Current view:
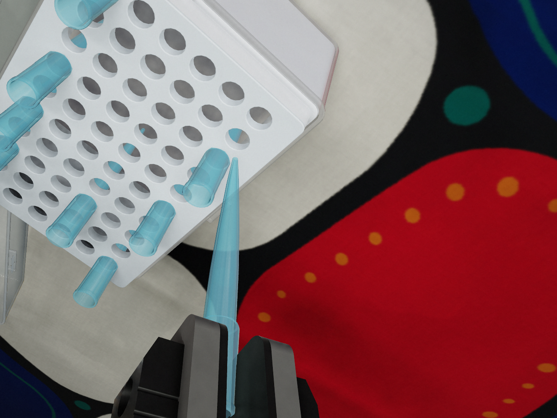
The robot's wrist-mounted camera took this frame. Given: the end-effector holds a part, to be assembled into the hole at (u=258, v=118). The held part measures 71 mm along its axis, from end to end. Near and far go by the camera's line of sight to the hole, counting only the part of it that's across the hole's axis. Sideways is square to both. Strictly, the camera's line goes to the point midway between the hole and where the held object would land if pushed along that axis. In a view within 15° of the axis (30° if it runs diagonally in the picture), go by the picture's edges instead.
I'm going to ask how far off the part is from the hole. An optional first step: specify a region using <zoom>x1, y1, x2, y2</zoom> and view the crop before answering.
<zoom>150, 40, 360, 250</zoom>
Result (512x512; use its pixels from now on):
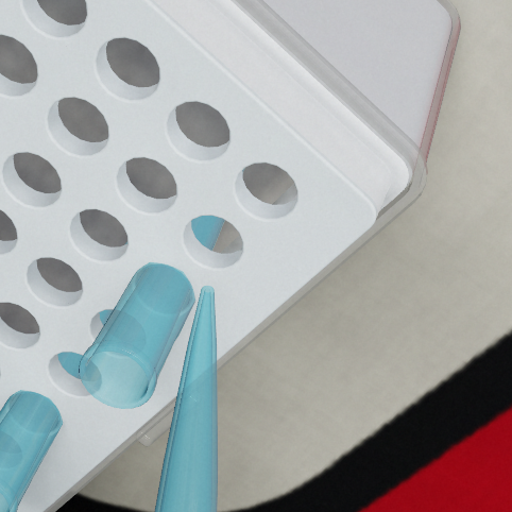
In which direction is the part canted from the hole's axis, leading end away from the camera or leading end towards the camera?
towards
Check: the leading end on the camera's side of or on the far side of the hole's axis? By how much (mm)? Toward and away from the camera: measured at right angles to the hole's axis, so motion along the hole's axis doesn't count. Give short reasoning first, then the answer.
Leading end at (207, 290), hole at (265, 192)
Gap along the axis ≈ 15.1 mm
Pushed straight in, it lands at (240, 222)
Its miss has a component of 38.2 px away from the camera
Scale that way ≈ 7.0 px/mm
Offset = 38.2 / 7.0 = 5.5 mm
Final answer: far side, 5.5 mm
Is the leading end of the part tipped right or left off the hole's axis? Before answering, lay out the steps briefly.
Leading end at (207, 290)
20 mm back along its center line: (194, 422)
If it were straight, that would be at (155, 397)
The difference has a component of 46.6 px right
At about 9.83 px/mm, that's 46.6 / 9.83 = 4.7 mm
Its rear end leans asin(4.7 / 20) = 14° that way, so its leading end points left
Final answer: left
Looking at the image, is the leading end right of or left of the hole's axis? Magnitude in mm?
left, 1.1 mm
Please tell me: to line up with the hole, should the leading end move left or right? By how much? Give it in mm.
right, 1.1 mm
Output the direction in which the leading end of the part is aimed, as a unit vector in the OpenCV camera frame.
[0.01, -0.74, 0.67]
